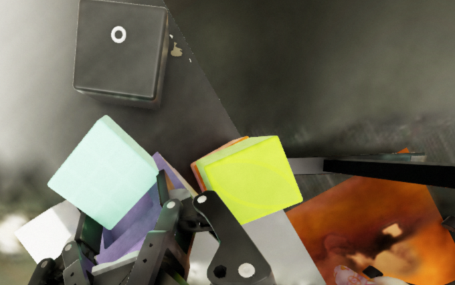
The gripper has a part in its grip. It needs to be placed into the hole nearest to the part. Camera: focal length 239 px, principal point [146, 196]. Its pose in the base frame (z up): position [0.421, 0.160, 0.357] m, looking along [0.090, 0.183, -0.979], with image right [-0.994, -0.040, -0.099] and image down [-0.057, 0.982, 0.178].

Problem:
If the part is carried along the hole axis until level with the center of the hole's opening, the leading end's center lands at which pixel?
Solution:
[145, 201]
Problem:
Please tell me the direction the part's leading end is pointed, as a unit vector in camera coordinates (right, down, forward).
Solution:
[0.74, 0.60, 0.31]
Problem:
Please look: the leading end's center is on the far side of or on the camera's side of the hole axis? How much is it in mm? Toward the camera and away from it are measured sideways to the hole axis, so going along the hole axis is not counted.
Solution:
camera's side, 22 mm
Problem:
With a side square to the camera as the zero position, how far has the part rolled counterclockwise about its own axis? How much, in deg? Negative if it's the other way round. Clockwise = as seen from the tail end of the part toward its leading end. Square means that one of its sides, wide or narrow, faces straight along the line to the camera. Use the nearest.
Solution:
-14.6
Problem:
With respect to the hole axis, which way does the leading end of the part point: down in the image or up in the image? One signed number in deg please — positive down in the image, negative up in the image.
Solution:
0.3
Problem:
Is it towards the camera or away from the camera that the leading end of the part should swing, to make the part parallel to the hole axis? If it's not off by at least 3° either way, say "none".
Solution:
away
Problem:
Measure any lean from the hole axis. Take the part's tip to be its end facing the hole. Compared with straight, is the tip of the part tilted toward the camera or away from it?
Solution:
The tip is tilted 12.7° toward the camera.
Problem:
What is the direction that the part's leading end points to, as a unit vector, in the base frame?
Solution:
[-0.74, 0.62, -0.27]
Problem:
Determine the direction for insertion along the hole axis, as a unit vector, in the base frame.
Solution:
[-0.64, 0.61, -0.46]
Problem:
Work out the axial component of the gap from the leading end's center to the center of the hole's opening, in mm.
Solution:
15 mm
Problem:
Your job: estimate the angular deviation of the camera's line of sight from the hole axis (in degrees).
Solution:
61.6°
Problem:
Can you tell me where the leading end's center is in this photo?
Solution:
[134, 192]
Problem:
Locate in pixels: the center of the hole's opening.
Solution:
[123, 210]
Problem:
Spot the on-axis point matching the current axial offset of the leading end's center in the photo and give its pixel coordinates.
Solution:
[112, 202]
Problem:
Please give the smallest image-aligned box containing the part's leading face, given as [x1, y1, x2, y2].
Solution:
[110, 159, 162, 231]
